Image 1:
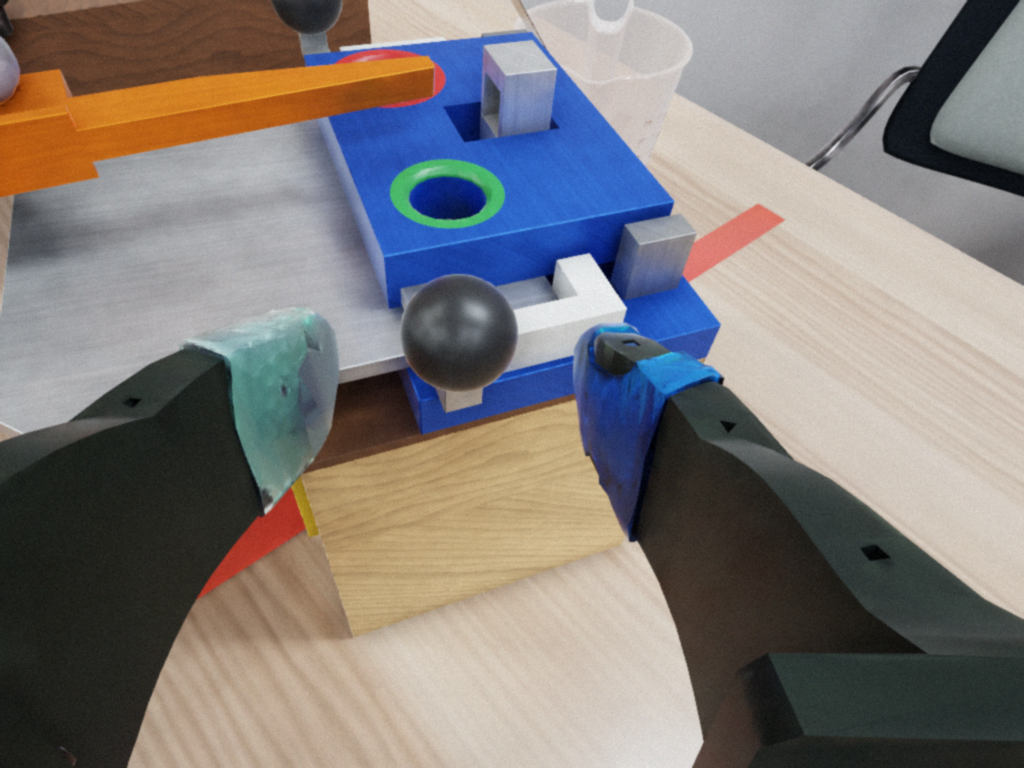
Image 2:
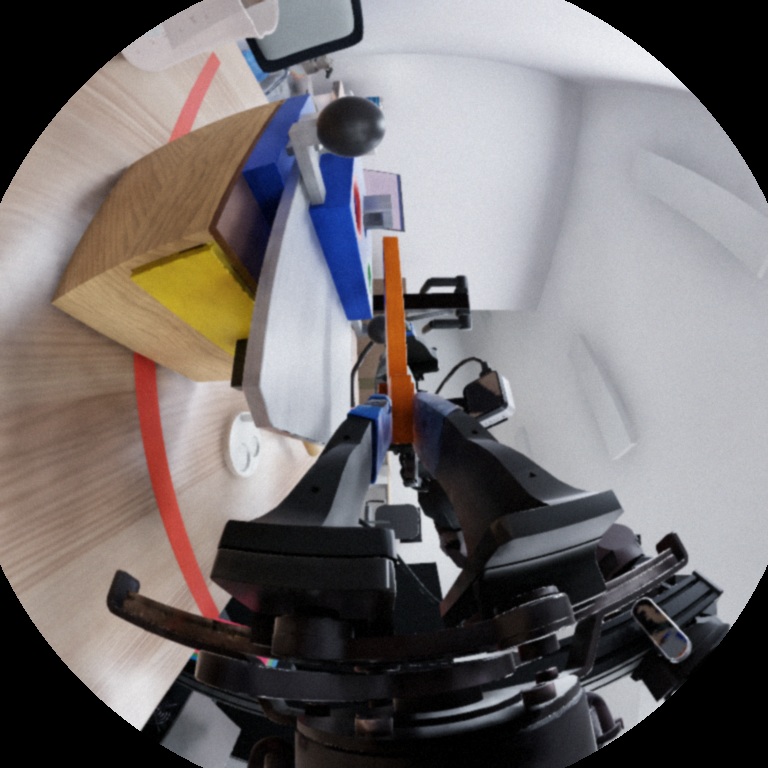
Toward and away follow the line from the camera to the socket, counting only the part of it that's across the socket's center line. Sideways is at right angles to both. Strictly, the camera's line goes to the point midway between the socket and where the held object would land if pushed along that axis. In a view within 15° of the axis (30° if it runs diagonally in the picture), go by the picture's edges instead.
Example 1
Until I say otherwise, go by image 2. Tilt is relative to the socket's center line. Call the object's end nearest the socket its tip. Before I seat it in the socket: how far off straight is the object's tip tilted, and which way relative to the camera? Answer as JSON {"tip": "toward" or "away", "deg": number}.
{"tip": "toward", "deg": 7}
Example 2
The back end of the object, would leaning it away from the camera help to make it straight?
No
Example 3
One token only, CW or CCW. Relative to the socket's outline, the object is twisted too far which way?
CW
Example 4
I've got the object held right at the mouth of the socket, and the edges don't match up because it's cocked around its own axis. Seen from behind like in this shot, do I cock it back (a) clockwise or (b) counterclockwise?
b
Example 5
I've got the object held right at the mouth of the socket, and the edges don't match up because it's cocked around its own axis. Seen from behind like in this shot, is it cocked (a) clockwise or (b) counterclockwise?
a
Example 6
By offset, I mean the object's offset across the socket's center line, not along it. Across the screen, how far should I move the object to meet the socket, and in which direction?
10 mm to the left
